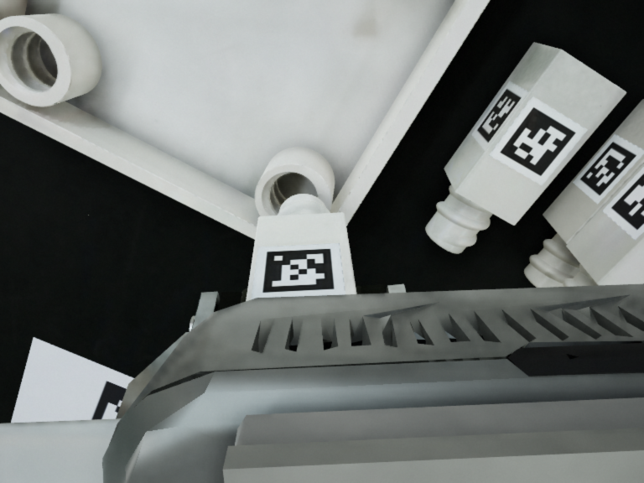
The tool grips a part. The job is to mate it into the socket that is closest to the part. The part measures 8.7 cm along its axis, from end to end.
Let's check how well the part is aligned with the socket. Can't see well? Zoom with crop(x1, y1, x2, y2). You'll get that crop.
crop(170, 100, 380, 310)
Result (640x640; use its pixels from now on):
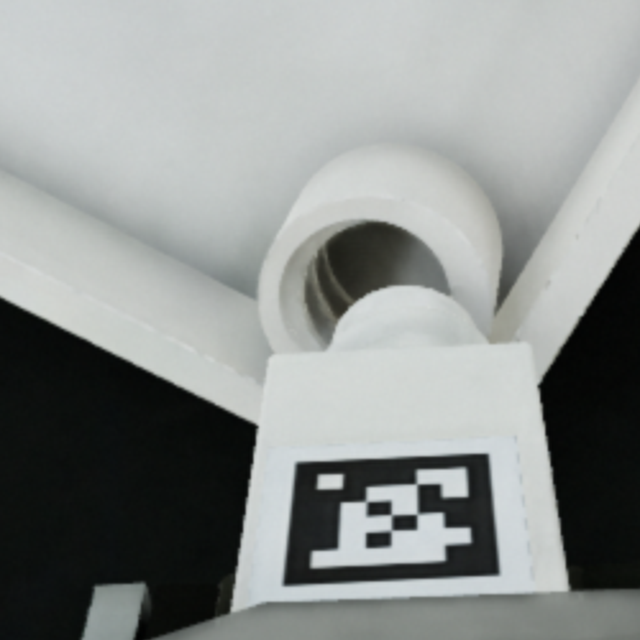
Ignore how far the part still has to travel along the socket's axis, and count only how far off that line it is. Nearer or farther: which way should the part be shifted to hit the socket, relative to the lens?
Nearer
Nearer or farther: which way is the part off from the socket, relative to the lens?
Farther
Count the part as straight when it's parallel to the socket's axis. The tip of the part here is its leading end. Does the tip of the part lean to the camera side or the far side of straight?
It leans to the camera side, by 4°.
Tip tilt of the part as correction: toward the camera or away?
As correction, the tip should be tilted 4° away from the camera.
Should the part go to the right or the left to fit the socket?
It should go to the left.
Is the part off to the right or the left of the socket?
It's off to the right.
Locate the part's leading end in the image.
[406, 347]
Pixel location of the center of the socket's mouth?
[368, 301]
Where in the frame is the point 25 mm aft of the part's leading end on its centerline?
[407, 452]
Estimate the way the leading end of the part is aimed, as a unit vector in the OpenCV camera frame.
[-0.04, -0.55, 0.83]
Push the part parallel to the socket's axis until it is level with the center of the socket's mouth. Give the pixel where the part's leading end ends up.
[409, 334]
